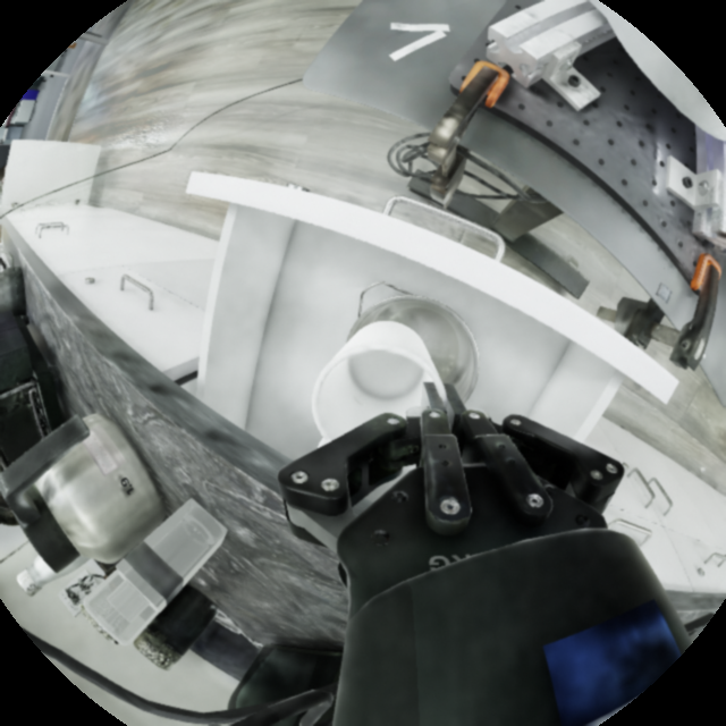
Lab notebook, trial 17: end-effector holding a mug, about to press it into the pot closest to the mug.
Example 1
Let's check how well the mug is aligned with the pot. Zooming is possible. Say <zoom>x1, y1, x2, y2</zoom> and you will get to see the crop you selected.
<zoom>280, 180, 540, 440</zoom>
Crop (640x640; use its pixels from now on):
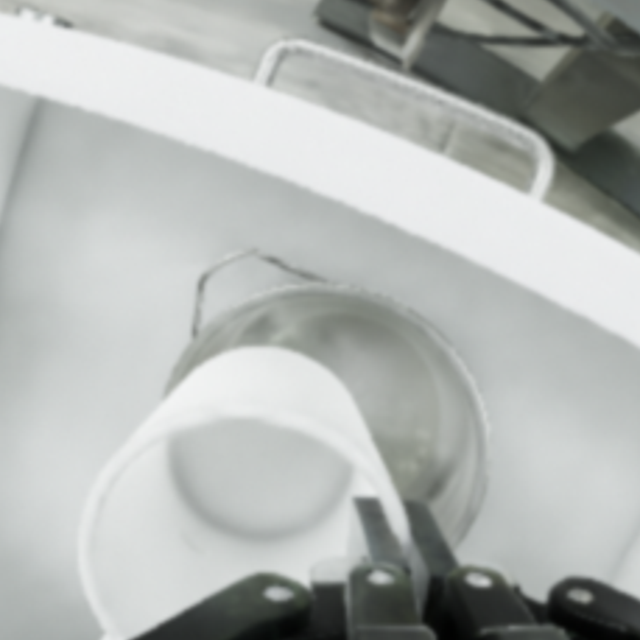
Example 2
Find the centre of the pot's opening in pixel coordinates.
[318, 455]
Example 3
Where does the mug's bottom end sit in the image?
[261, 446]
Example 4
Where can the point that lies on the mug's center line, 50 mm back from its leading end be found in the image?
[252, 509]
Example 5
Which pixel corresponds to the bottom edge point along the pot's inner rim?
[309, 596]
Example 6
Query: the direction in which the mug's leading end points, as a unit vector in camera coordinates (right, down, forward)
[0.12, -0.32, 0.94]
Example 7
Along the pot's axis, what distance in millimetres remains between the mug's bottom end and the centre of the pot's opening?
Unclear at this size: probably 22 to 49 mm. A closer look would help.
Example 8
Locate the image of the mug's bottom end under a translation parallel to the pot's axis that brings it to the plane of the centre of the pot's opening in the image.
[280, 423]
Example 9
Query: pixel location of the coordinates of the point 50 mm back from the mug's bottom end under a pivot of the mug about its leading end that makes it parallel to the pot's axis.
[216, 504]
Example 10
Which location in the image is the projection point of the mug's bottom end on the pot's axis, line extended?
[304, 482]
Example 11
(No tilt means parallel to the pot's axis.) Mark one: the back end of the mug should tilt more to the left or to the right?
left
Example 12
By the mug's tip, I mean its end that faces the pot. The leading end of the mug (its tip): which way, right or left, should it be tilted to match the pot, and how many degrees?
Right, 10°
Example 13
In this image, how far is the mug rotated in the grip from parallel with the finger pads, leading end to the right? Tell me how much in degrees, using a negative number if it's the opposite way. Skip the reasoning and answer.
+3
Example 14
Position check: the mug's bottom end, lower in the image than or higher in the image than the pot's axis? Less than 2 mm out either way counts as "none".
higher
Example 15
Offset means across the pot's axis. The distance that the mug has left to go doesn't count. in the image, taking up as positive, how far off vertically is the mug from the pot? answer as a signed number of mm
+10.5 mm
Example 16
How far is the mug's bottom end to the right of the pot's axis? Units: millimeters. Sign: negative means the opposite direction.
-14.2
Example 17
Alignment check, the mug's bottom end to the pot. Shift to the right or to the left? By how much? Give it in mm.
right, 14.2 mm
